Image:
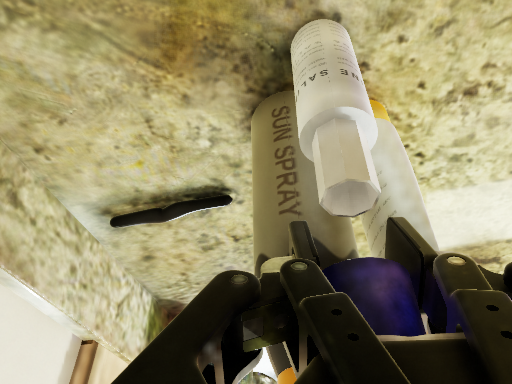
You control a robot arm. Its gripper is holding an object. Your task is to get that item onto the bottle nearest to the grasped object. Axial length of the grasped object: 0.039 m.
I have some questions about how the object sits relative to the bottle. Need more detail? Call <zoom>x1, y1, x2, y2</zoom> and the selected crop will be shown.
<zoom>260, 150, 470, 360</zoom>
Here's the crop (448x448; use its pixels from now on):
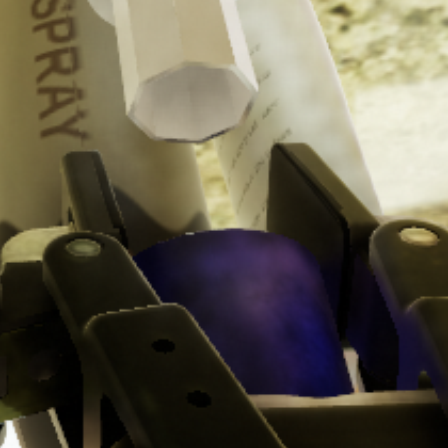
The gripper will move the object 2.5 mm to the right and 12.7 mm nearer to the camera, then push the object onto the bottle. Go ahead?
Yes. It's already straight, so go ahead.
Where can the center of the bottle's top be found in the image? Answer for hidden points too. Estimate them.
[192, 104]
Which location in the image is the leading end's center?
[212, 284]
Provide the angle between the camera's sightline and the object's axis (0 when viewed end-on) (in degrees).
60.8
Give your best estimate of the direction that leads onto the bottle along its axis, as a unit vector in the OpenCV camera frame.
[0.01, -0.74, 0.67]
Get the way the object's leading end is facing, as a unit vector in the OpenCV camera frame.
[-0.01, -0.73, 0.68]
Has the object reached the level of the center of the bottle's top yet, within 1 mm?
No
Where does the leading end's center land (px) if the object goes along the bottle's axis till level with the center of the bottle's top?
[186, 149]
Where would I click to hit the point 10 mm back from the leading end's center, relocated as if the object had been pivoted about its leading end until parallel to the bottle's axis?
[222, 339]
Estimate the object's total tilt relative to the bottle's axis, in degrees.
0.9
